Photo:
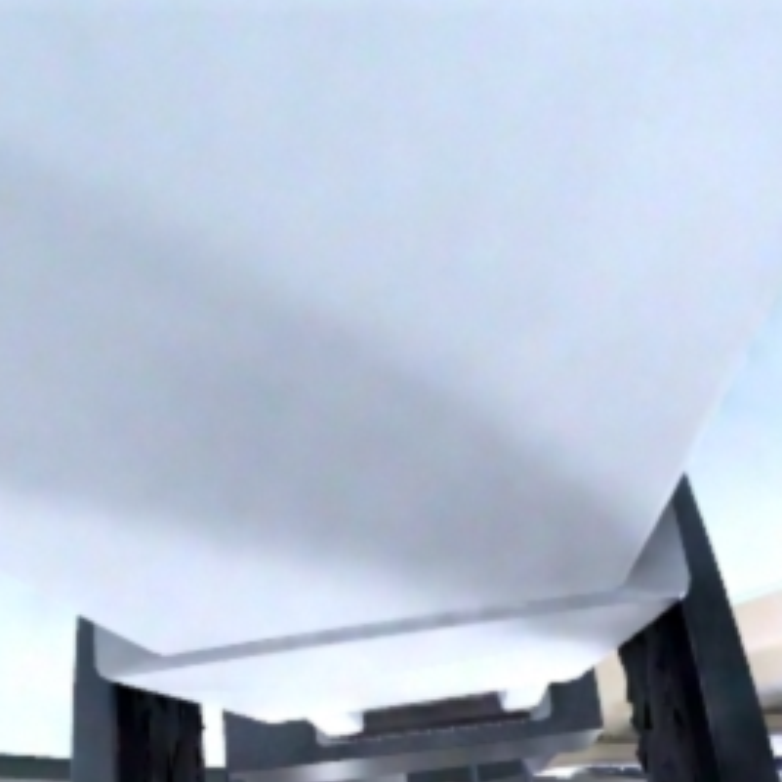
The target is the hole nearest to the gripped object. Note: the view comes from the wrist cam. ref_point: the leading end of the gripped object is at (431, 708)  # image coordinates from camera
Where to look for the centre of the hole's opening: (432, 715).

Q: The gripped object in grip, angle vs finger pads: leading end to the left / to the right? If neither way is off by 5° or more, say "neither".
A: neither
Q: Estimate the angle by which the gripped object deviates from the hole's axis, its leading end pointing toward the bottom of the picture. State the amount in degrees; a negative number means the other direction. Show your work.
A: Leading end at (431, 708)
50 mm back along its center line: (412, 663)
If it were straight, that would be at (408, 641)
The difference has a component of 21.4 px toward the bottom of the picture
At about 6.01 px/mm, that's 21.4 / 6.01 = 3.6 mm
Its back end leans asin(3.6 / 50) = 4° that way, so its leading end points toward the top of the picture
Answer: -4
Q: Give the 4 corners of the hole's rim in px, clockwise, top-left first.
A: (326, 712), (535, 686), (540, 717), (329, 743)
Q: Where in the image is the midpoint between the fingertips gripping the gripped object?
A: (383, 519)
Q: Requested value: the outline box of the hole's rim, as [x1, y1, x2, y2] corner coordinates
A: [326, 686, 540, 743]
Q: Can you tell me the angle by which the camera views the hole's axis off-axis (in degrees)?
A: 13
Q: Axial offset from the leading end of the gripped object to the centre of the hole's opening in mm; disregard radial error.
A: Can't tell exactly from nearly end-on: roughly 0 to 15 mm. A side view would settle it.
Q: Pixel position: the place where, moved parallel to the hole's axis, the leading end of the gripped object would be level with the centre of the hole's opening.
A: (433, 715)
